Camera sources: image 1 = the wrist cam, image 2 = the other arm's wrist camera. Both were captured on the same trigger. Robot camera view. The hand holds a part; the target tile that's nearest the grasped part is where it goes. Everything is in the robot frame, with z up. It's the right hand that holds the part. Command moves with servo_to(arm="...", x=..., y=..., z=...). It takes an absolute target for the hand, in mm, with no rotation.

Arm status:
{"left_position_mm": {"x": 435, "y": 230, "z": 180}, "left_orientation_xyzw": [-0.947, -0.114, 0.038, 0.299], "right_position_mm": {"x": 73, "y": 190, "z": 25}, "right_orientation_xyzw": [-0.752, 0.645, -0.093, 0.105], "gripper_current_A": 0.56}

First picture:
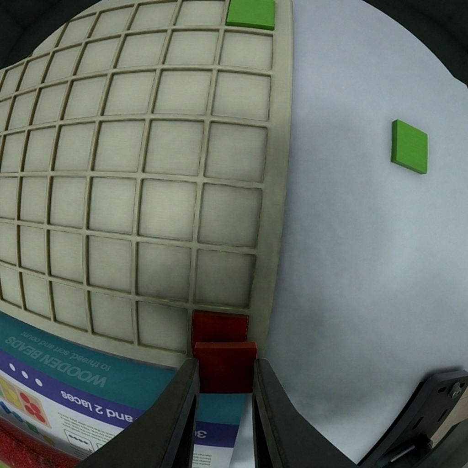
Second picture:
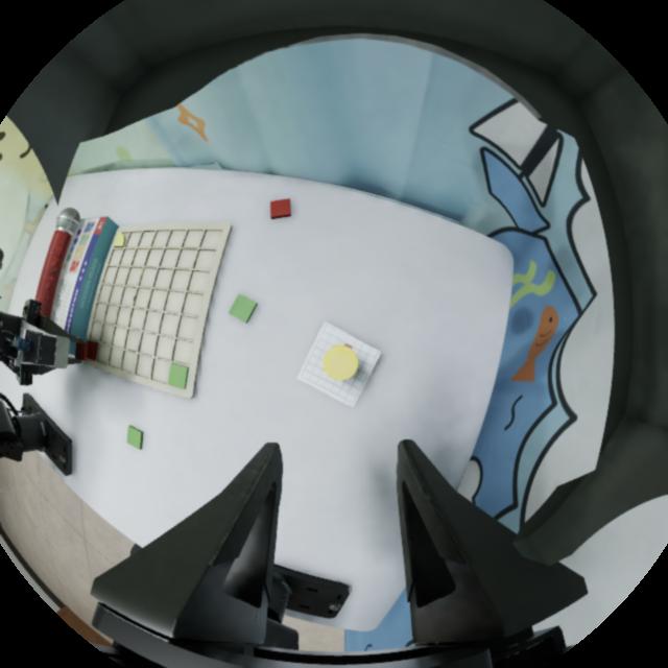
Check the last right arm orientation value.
[-0.752, 0.645, -0.093, 0.105]
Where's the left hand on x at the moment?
435 mm
